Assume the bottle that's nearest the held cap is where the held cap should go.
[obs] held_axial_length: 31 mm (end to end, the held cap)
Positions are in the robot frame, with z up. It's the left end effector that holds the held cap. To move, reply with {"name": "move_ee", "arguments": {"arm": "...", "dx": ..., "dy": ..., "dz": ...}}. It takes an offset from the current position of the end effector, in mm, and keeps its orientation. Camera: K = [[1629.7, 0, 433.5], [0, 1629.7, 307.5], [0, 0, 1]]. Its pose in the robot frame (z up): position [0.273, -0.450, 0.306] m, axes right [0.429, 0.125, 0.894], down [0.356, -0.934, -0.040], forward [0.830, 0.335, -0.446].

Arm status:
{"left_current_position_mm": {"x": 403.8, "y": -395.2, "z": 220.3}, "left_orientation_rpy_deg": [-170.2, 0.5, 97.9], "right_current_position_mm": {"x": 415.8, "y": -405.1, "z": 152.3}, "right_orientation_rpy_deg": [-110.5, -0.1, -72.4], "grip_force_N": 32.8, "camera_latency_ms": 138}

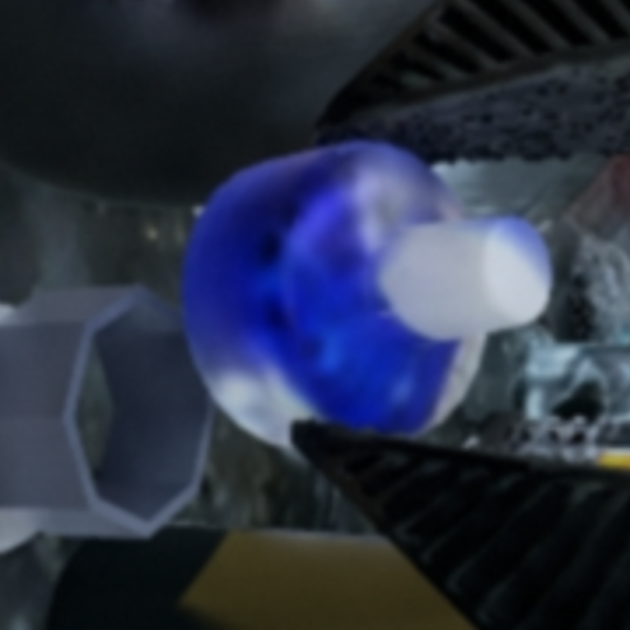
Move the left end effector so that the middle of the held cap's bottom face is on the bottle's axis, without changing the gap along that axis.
{"name": "move_ee", "arguments": {"arm": "left", "dx": -10.3, "dy": -14.9, "dz": 0.0}}

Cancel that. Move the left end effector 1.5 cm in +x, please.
{"name": "move_ee", "arguments": {"arm": "left", "dx": 15.0, "dy": 0.0, "dz": 0.0}}
